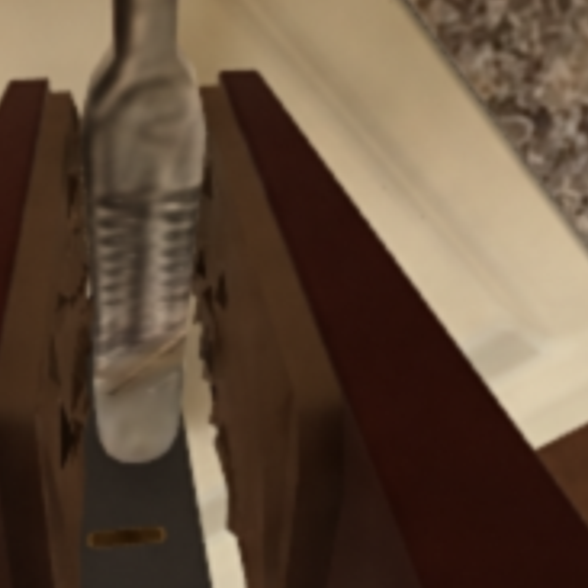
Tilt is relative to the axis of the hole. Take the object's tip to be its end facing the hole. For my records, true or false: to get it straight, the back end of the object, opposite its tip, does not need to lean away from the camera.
False

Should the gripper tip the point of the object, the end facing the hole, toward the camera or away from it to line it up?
Toward the camera

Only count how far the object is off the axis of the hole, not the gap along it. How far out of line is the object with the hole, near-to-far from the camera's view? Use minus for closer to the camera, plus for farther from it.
+3.4 mm

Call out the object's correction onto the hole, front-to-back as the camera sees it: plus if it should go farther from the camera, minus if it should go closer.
-3.4 mm

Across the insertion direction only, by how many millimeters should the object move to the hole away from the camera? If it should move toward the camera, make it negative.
-3.4 mm

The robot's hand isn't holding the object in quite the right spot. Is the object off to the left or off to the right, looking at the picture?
It's off to the right.

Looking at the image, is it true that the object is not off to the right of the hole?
No

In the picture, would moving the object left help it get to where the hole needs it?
Yes
